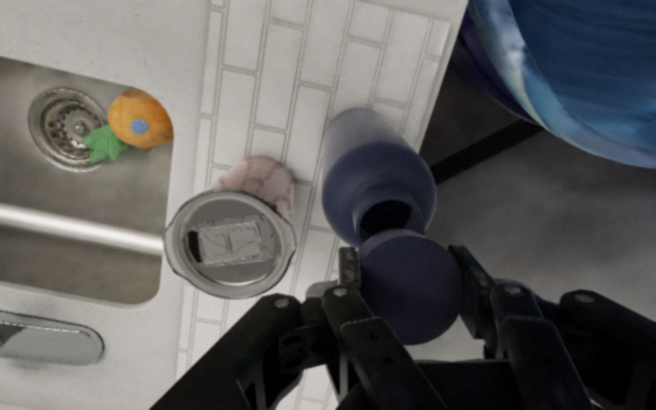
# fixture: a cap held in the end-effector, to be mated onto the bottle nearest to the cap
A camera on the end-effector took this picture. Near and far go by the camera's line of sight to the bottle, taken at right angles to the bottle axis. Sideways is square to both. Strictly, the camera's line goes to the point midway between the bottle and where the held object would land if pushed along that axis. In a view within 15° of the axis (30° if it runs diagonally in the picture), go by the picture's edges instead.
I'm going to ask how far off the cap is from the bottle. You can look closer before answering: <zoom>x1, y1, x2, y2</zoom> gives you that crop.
<zoom>290, 150, 500, 360</zoom>
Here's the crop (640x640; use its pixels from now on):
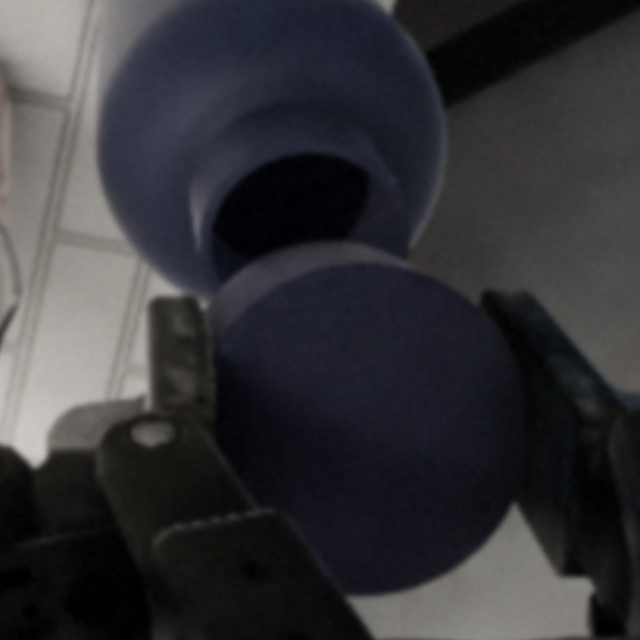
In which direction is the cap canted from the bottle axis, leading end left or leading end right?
left
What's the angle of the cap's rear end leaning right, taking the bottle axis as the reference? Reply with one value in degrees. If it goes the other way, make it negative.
6
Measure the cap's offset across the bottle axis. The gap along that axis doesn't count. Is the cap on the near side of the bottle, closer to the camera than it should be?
No
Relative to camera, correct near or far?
Near
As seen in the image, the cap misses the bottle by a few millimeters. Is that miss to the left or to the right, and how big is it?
To the left, 4.2 mm
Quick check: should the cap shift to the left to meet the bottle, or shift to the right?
It should shift to the right.
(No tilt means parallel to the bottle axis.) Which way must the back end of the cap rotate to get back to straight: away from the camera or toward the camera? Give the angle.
Away from the camera, 17°
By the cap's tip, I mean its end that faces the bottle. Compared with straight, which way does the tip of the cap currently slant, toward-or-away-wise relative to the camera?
Away from the camera
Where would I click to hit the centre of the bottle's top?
(304, 241)
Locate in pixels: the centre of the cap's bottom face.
(326, 383)
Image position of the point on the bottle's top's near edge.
(272, 147)
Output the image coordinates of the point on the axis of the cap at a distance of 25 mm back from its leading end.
(360, 428)
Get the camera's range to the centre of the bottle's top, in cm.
20.9 cm
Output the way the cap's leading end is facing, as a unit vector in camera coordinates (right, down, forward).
[0.00, -0.05, 1.00]
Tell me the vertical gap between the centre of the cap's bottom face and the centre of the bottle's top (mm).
34.2 mm
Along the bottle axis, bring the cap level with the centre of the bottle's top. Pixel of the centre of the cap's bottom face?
(292, 279)
